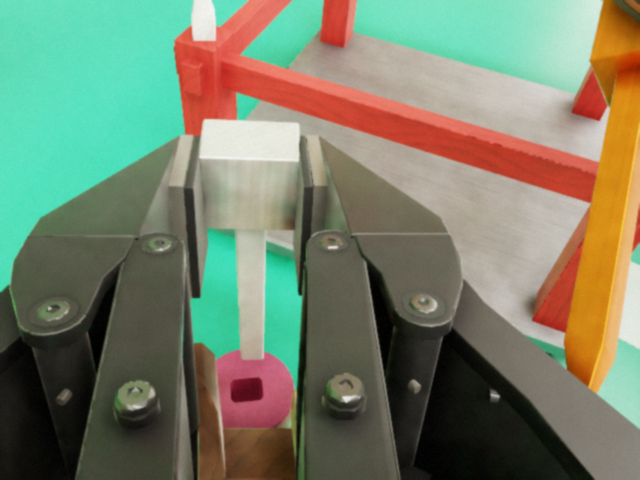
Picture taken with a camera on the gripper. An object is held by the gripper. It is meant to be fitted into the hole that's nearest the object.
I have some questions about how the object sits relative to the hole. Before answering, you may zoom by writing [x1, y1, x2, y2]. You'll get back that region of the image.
[180, 290, 310, 420]
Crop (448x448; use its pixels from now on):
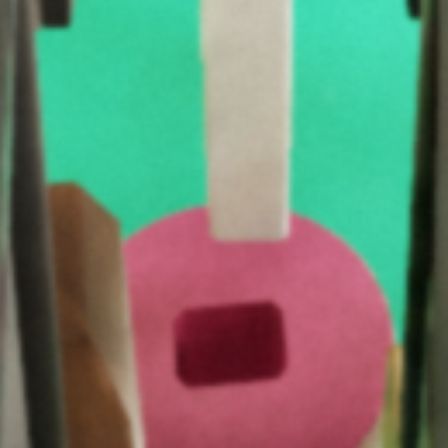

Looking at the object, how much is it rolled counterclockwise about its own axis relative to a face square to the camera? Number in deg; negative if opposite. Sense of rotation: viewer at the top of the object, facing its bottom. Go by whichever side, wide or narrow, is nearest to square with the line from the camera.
-2

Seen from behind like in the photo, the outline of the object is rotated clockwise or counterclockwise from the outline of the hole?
clockwise

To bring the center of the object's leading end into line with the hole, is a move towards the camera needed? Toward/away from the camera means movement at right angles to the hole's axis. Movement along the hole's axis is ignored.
Yes

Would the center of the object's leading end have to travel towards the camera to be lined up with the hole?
Yes

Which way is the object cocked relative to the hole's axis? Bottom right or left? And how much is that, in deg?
0°

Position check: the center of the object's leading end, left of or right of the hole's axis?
Right

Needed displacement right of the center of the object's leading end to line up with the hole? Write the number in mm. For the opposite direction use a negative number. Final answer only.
-1.9

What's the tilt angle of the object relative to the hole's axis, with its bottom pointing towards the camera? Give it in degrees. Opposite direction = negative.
0
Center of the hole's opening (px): (230, 343)
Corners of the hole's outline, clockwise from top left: (172, 310), (281, 299), (289, 377), (177, 389)
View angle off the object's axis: 30°
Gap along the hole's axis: 5.7 mm
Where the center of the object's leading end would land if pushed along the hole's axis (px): (249, 260)
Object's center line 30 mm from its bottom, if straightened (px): (247, 34)
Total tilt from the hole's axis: 0°
